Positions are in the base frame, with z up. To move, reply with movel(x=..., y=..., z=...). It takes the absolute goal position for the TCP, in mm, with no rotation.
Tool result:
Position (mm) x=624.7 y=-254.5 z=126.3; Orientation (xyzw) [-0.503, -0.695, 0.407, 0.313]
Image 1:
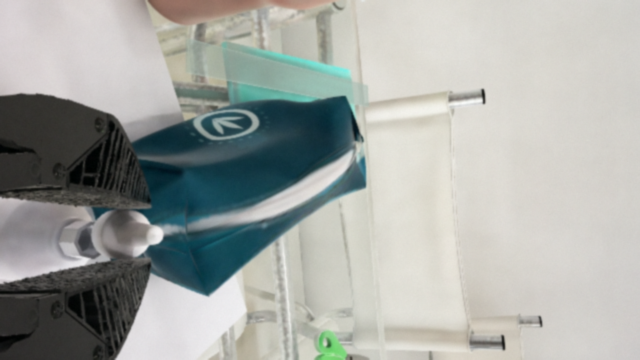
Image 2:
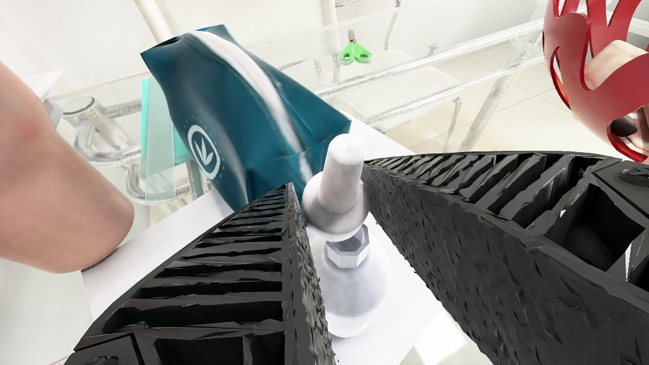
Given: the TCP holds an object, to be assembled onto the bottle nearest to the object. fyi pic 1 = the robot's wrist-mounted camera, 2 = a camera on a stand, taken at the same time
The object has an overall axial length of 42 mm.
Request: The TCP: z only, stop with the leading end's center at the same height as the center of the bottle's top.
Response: movel(x=624.7, y=-254.5, z=121.0)
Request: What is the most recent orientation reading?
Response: [-0.503, -0.695, 0.407, 0.313]
